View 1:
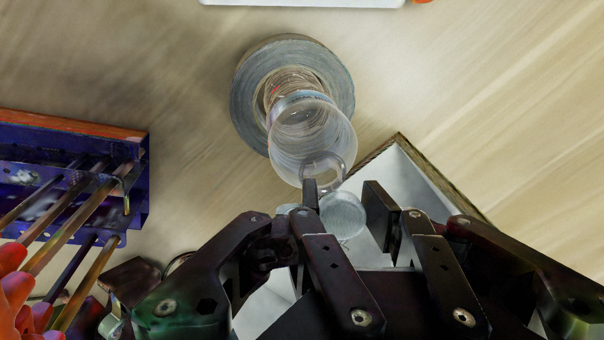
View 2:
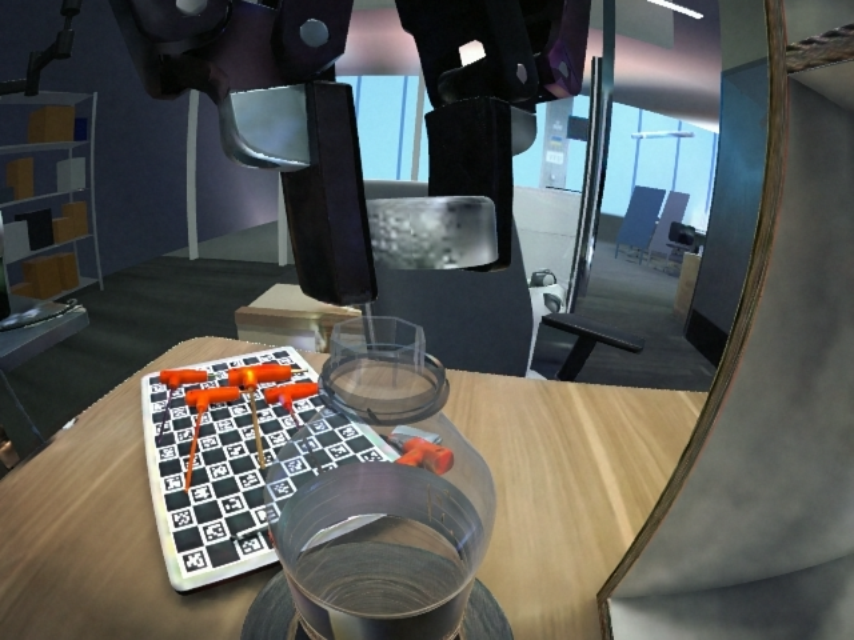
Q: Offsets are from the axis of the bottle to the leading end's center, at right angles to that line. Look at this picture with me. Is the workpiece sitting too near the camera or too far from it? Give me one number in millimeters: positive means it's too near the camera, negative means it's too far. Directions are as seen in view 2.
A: +4 mm
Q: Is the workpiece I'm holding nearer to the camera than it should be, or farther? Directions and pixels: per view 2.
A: It's nearer than it should be.
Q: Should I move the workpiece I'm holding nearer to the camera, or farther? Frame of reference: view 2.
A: I should move it farther.
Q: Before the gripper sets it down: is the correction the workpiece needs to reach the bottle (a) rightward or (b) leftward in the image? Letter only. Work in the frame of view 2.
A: b
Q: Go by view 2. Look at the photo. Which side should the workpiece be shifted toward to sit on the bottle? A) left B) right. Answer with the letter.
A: A
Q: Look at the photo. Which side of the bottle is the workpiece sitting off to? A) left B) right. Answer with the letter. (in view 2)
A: B
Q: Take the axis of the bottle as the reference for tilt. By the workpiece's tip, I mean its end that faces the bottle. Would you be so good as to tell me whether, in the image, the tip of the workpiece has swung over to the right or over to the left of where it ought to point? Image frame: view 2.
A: It has swung 6° over to the right.
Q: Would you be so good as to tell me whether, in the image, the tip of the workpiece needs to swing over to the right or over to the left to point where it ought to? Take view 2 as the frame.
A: It needs to swing 6° over to the left.
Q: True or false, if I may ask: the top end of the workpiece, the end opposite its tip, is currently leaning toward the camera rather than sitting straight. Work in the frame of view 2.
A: False
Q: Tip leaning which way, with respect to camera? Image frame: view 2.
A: Toward the camera.
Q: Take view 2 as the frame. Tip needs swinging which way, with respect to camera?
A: Away from the camera.
